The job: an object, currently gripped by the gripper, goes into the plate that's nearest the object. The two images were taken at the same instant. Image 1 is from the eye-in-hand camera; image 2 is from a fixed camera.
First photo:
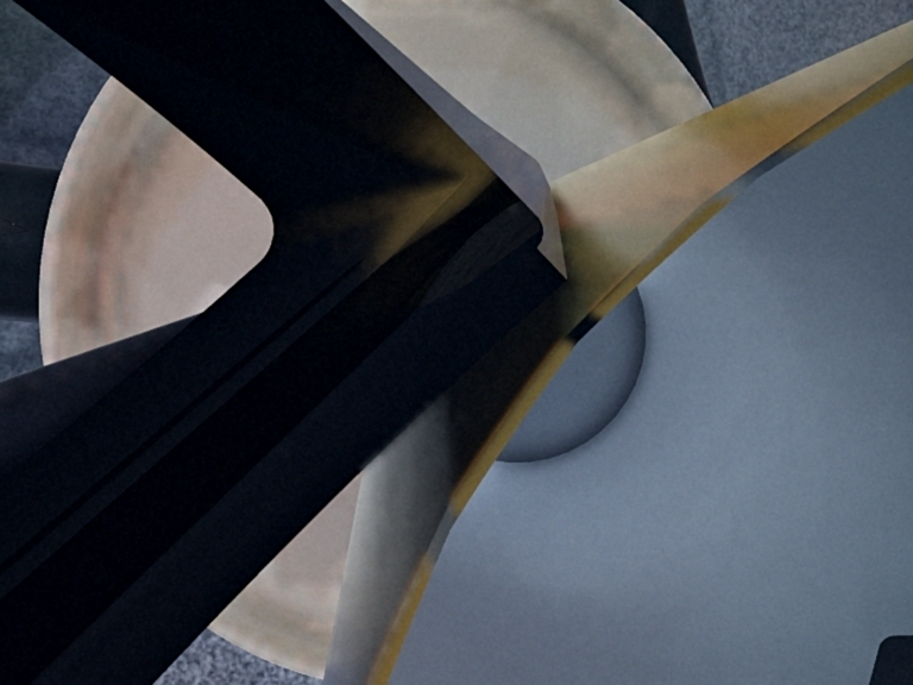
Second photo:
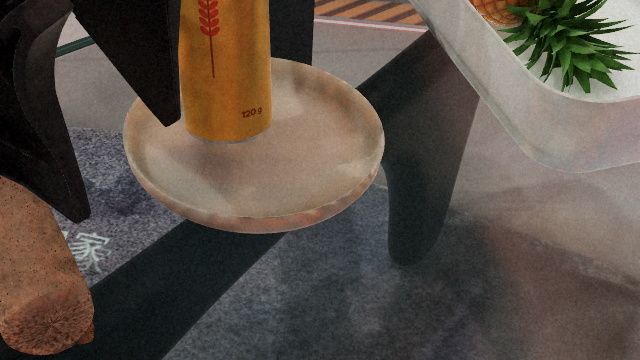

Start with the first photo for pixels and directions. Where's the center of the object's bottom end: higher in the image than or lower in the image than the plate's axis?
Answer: lower
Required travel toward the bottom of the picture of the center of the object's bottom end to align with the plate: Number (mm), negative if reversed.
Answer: -9
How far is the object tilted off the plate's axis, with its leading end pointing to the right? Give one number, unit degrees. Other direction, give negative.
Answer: +6
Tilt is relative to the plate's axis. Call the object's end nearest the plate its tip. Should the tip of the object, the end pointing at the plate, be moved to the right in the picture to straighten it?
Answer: No
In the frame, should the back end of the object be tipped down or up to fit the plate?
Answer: up
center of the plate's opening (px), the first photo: (433, 306)
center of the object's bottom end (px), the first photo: (520, 338)
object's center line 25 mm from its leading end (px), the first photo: (536, 351)
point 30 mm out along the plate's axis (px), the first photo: (453, 299)
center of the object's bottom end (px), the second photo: (229, 122)
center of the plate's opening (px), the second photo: (254, 127)
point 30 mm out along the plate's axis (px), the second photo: (254, 96)
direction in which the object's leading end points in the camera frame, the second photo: [0.00, 0.83, 0.55]
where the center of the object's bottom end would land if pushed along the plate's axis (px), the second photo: (229, 136)
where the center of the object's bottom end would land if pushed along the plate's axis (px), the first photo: (506, 338)
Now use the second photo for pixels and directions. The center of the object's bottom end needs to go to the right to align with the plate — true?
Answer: yes
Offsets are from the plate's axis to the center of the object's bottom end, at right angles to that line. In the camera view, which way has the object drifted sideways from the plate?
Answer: To the left
